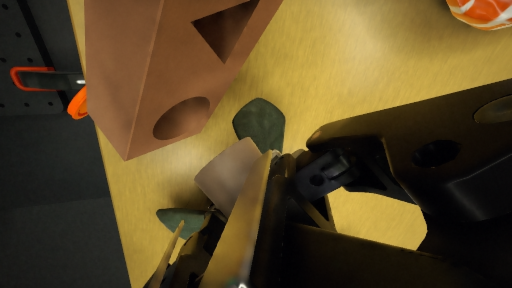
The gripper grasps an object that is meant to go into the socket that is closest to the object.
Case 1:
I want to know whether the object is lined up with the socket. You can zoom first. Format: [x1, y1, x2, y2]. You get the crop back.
[100, 50, 270, 220]
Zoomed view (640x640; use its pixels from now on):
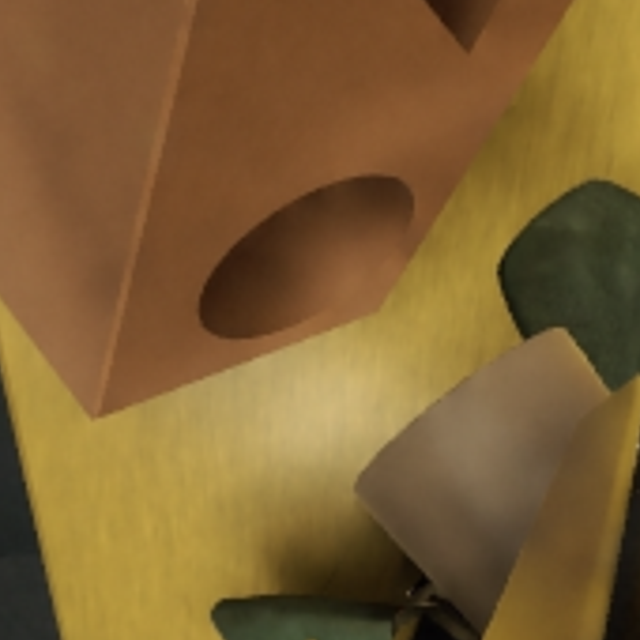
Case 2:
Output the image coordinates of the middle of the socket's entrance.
(316, 261)
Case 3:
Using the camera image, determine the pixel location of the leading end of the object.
(465, 410)
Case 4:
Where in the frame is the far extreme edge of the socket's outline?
(346, 296)
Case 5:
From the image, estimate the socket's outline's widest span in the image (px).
249 px
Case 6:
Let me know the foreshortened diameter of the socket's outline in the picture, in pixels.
109 px
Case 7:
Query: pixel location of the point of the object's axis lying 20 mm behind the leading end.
(536, 500)
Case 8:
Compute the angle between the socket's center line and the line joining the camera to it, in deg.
65 deg
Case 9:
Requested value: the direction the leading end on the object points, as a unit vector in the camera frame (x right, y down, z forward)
[-0.63, -0.77, 0.11]
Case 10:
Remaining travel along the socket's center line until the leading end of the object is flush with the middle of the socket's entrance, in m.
0.0421 m
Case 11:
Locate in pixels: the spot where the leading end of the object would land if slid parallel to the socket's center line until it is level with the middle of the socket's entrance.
(318, 232)
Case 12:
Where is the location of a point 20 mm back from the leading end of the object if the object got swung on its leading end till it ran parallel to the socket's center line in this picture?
(538, 499)
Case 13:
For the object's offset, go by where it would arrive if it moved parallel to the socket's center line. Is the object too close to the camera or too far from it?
Too close
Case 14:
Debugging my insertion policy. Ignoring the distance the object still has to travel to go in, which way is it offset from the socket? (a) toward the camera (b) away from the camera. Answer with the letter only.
a
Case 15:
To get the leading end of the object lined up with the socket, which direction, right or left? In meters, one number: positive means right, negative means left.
-0.0038
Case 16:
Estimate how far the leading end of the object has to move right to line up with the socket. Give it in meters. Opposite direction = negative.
-0.0038
